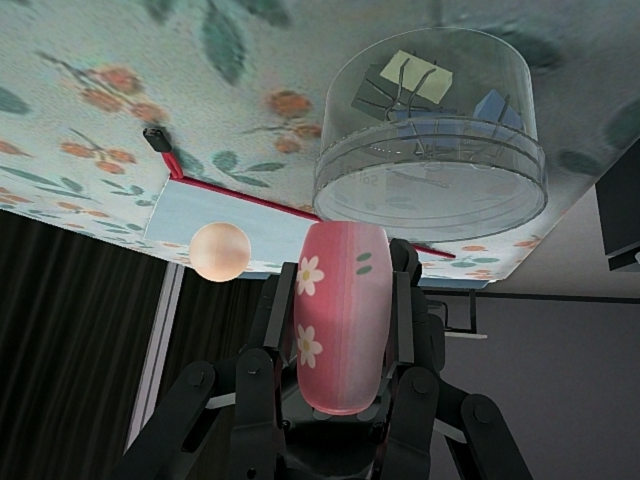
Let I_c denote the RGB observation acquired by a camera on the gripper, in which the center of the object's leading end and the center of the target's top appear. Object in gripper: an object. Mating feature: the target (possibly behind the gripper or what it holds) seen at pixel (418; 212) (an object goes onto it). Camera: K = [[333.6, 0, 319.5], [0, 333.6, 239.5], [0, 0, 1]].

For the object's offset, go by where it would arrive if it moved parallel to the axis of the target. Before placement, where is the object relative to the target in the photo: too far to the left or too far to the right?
It's too far to the left.
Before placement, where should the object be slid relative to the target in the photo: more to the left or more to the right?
It should be slid more to the right.
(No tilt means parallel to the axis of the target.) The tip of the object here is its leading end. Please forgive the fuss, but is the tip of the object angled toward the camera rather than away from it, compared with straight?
Yes
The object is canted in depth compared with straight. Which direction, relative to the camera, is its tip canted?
Toward the camera
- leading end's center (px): (346,230)
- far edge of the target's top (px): (409,242)
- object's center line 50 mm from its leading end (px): (339,350)
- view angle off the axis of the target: 69°
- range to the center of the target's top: 15.2 cm
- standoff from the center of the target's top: 10.3 mm
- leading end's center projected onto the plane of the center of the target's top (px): (348,208)
